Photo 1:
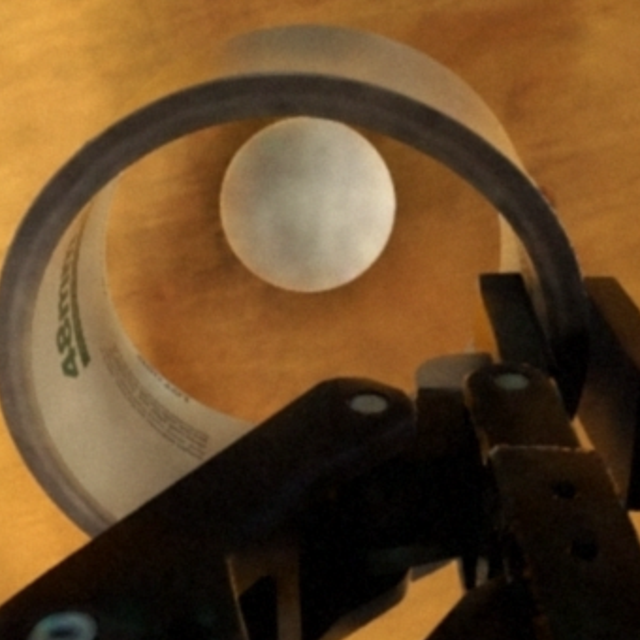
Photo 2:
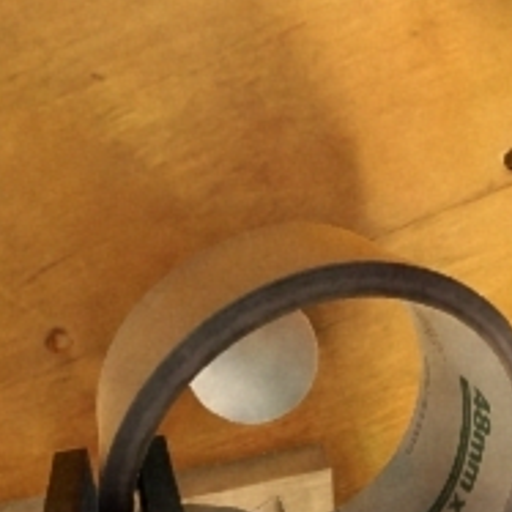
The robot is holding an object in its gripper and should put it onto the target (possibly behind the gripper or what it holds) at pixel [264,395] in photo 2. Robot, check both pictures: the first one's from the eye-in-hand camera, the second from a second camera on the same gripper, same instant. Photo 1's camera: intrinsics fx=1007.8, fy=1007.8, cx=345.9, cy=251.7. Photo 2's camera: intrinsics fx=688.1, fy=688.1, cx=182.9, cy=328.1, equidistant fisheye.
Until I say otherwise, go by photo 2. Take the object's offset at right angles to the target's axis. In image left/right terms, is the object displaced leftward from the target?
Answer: No
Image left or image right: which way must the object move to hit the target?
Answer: Image left
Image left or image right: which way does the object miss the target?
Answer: Image right
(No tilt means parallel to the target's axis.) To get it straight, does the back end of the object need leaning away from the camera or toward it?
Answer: Away from the camera
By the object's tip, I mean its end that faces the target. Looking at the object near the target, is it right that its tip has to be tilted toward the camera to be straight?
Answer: Yes
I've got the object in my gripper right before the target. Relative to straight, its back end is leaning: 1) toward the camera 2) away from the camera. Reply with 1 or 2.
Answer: 1
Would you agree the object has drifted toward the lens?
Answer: Yes
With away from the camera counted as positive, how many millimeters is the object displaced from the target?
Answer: -7 mm
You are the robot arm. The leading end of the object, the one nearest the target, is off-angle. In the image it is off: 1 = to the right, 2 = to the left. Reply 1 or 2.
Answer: 2
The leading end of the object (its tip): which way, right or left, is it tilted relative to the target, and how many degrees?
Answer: Left, 7°
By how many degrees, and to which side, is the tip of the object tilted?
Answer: 7° to the left
